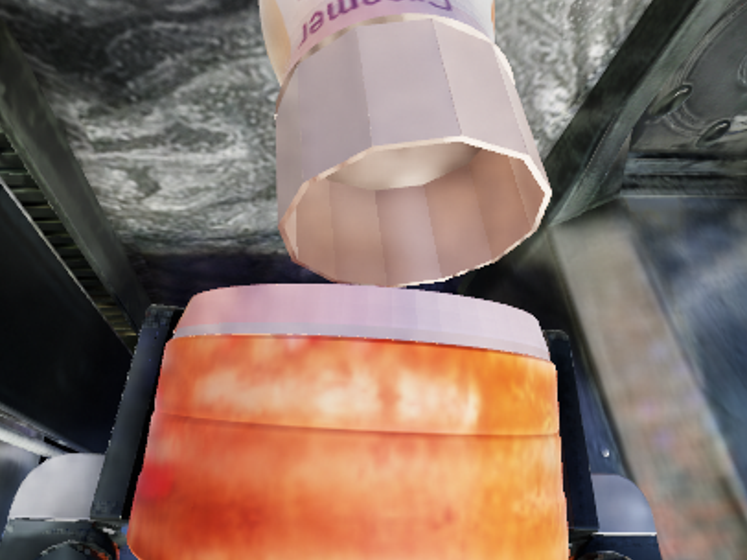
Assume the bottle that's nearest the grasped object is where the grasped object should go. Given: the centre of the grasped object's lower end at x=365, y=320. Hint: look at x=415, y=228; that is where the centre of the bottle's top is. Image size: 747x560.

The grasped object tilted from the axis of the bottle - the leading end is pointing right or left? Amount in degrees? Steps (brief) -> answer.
Leading end at x=365, y=320
30 mm back along its center line: x=354, y=486
If it were straight, that would be at x=383, y=486
The difference has a component of 32.4 px left
At about 5.74 px/mm, that's 32.4 / 5.74 = 5.6 mm
Its back end leans asin(5.6 / 30) = 11° that way, so its leading end points right
Answer: right, 11°

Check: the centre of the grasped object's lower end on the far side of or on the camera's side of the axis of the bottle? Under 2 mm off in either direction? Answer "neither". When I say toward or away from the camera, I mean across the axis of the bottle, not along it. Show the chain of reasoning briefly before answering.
Leading end at x=365, y=320, bottle at x=415, y=228
Gap along the axis ≈ 25.8 mm
Pushed straight on, it lands at x=353, y=211
Its miss has a component of 25.2 px towards the camera
Scale that way ≈ 2.32 px/mm
Offset = 25.2 / 2.32 = 10.9 mm
Answer: camera's side

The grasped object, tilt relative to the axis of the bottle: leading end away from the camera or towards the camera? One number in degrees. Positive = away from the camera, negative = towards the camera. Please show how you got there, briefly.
If it were straight, the grasped object would be seen about 68° from end-on
It's seen about 82° from end-on
Its back end leans 82 - 68 = 14° away from the camera, so its leading end points towards the camera
Answer: -14

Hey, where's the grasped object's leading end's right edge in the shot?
x=537, y=328

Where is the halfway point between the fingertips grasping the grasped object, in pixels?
x=362, y=303

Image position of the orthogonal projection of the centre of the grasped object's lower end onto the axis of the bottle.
x=433, y=329

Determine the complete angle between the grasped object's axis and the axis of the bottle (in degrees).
17°
